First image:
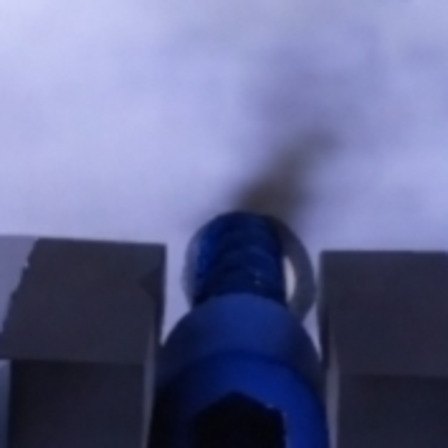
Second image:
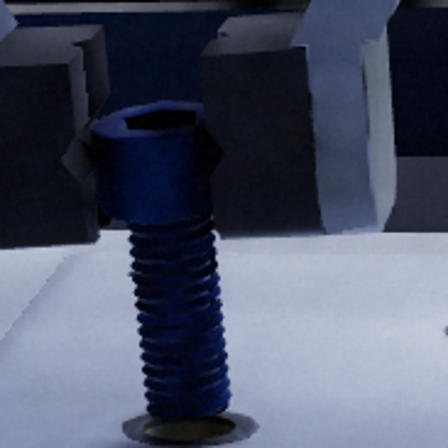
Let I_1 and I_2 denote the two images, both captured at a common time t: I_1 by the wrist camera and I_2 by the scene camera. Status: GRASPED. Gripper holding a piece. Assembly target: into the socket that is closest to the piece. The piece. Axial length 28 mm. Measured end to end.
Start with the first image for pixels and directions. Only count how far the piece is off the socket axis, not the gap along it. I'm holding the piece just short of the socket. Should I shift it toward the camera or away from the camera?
I should shift it away from the camera.
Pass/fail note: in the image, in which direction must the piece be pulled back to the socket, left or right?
Right
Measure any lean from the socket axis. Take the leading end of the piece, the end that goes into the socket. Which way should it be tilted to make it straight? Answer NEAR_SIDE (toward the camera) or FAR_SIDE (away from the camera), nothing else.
NEAR_SIDE
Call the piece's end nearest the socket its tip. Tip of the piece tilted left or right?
Left
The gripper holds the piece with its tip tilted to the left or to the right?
The tip is tilted to the left.
